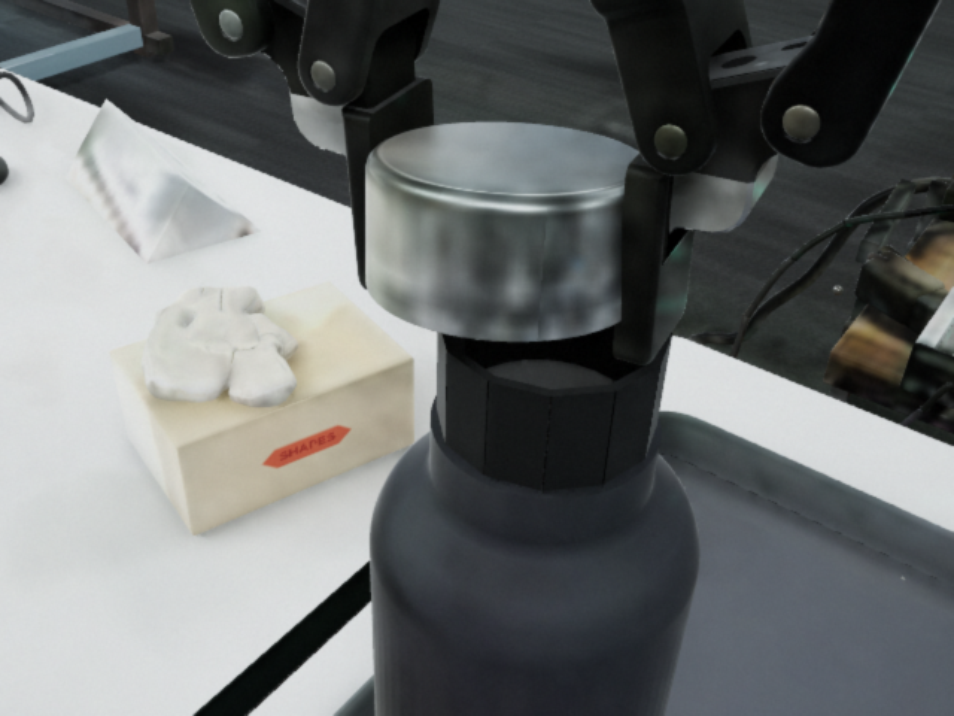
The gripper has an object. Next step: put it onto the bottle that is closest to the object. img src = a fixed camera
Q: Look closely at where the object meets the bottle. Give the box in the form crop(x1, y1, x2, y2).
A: crop(180, 40, 710, 570)
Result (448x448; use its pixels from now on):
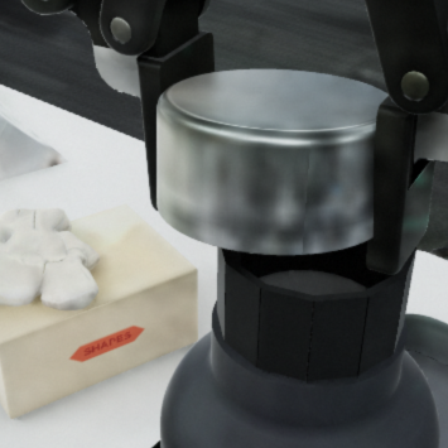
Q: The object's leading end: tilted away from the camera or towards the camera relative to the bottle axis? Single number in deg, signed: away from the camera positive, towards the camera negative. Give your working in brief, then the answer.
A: If it were straight, the object would be seen about 58° from end-on
It's seen about 68° from end-on
Its top leans 68 - 58 = 10° away from the camera, so its leading end points towards the camera
Final answer: -10
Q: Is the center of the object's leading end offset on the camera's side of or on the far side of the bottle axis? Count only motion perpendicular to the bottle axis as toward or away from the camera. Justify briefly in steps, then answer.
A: Leading end at (273, 205), bottle at (317, 240)
Gap along the axis ≈ 8.8 mm
Pushed straight on, it lands at (271, 239)
Its miss has a component of 2.7 px towards the camera
Scale that way ≈ 2.52 px/mm
Offset = 2.7 / 2.52 = 1.1 mm
Final answer: camera's side
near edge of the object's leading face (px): (266, 255)
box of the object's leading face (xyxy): [157, 165, 390, 256]
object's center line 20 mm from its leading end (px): (278, 115)
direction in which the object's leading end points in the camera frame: [-0.04, 0.89, 0.45]
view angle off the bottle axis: 56 degrees
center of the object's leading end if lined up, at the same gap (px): (320, 206)
